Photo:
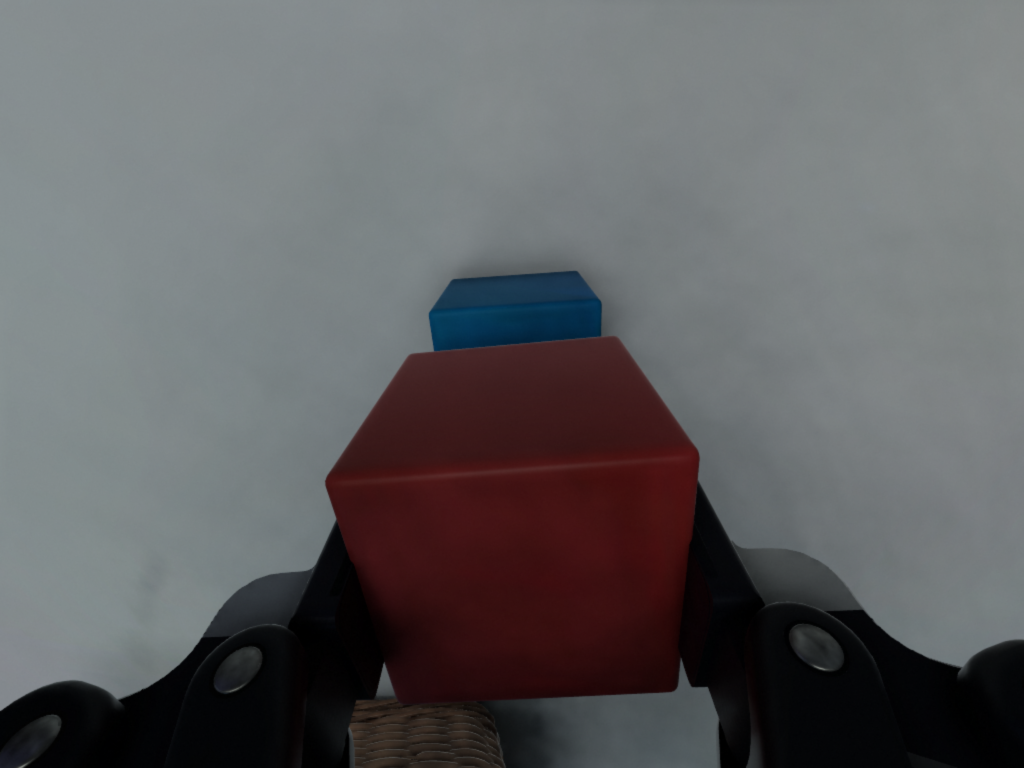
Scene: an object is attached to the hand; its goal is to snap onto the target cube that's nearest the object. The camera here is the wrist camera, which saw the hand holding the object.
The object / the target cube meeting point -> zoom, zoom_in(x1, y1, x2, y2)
zoom_in(230, 210, 710, 690)
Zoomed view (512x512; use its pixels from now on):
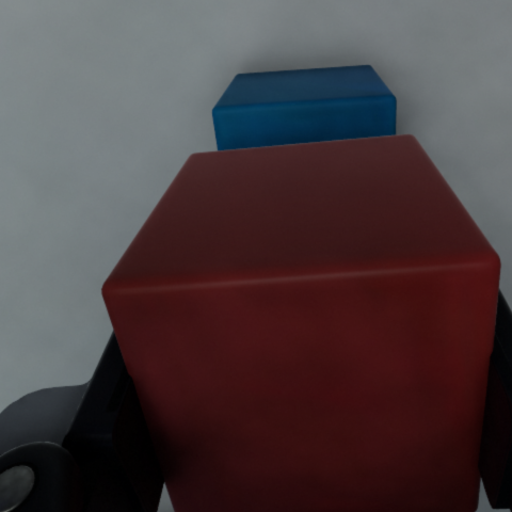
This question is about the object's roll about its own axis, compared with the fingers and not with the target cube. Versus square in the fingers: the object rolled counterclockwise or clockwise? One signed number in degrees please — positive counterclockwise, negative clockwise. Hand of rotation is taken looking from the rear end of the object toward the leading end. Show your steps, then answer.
Across its leading end, its midline runs from [208, 247] to [414, 231]
Square in the fingers, that would run from [208, 245] to [414, 232]
So it's rolled about 1° counterclockwise
Final answer: 1
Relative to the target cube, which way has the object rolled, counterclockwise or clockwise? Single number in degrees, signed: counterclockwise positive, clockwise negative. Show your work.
Across its leading end, its midline runs from [208, 247] to [414, 231]
Matched to the target cube, that would run from [208, 244] to [414, 233]
So it's rolled about 2° counterclockwise
Final answer: 2
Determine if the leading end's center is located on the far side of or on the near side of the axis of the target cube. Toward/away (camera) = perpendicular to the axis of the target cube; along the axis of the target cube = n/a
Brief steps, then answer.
Leading end at [310, 239], target cube at [308, 187]
Gap along the axis ≈ 24.9 mm
Pushed straight on, it lands at [309, 194]
Its miss has a component of 7.3 px to the far side
Scale that way ≈ 3.14 px/mm
Offset = 7.3 / 3.14 = 2.3 mm
Final answer: Far side
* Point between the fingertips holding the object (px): [310, 273]
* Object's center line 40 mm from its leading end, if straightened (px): [314, 369]
